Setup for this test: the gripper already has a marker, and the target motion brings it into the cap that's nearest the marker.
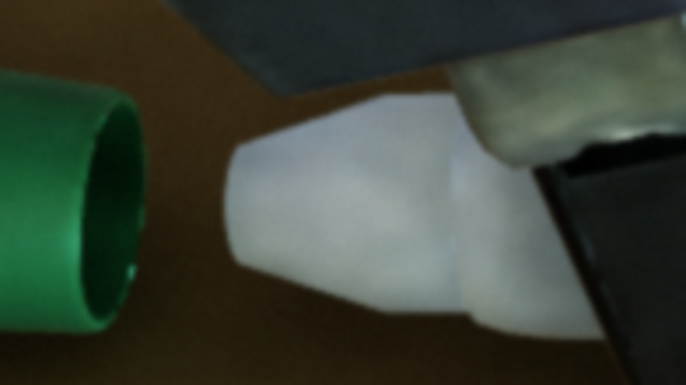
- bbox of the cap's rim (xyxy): [79, 102, 143, 321]
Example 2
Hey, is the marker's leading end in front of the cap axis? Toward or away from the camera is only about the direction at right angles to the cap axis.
no
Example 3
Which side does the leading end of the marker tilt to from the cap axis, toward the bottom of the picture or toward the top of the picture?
down
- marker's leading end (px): (243, 204)
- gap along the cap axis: 8.2 mm
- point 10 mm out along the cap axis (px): (257, 226)
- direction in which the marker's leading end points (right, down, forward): [-0.98, 0.03, 0.20]
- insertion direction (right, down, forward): [-0.98, -0.09, 0.15]
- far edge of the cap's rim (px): (141, 214)
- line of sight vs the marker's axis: 72°
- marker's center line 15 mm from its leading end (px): (460, 202)
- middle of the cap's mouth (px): (111, 211)
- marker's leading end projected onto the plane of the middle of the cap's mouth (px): (124, 192)
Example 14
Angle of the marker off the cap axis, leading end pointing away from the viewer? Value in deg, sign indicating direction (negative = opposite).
+4
